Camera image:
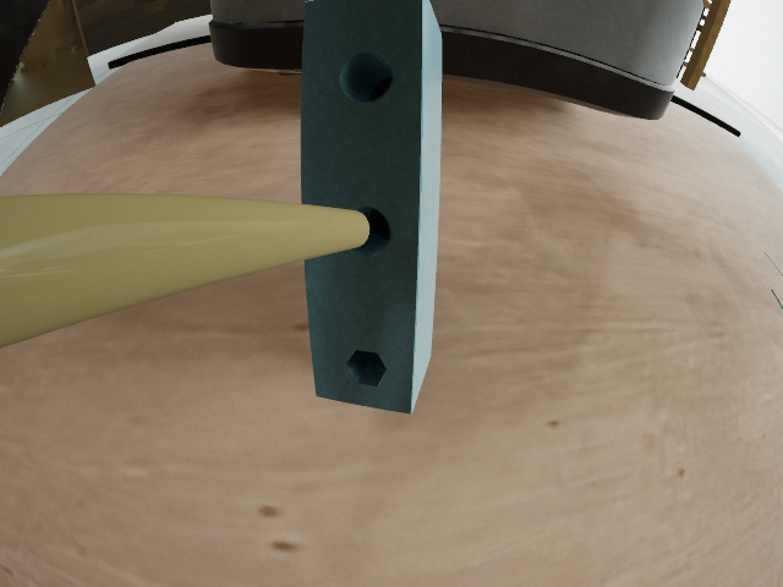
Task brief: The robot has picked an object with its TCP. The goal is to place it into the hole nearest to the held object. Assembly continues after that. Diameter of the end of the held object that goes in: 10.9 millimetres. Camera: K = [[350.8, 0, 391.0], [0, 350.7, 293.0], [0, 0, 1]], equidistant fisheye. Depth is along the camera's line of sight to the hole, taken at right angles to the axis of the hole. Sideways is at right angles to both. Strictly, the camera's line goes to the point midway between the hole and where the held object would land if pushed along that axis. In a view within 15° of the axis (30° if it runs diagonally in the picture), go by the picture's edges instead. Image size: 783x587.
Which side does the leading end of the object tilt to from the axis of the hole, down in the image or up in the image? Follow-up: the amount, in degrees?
down, 11°
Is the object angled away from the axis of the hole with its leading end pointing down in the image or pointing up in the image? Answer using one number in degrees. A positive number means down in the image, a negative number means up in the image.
+11
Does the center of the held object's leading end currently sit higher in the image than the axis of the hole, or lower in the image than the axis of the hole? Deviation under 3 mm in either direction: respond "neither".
neither
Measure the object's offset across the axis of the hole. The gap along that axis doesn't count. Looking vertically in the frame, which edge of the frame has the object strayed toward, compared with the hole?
The top edge
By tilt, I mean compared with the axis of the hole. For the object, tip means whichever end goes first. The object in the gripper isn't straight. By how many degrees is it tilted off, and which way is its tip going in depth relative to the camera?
7°, tip toward the camera
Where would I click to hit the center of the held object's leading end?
(353, 229)
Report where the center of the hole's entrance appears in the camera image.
(364, 232)
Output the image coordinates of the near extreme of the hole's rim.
(387, 221)
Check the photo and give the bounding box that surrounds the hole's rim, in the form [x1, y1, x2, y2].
[339, 206, 390, 258]
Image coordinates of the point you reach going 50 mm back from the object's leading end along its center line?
(135, 248)
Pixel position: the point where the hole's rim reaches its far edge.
(342, 243)
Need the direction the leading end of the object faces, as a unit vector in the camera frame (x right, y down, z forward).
[0.43, -0.18, 0.88]
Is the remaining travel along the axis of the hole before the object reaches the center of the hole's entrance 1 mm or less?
no
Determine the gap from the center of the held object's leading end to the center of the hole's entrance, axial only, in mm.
6.1 mm
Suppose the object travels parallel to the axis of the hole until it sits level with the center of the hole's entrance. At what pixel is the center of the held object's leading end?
(361, 225)
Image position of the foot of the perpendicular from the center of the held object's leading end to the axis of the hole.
(355, 237)
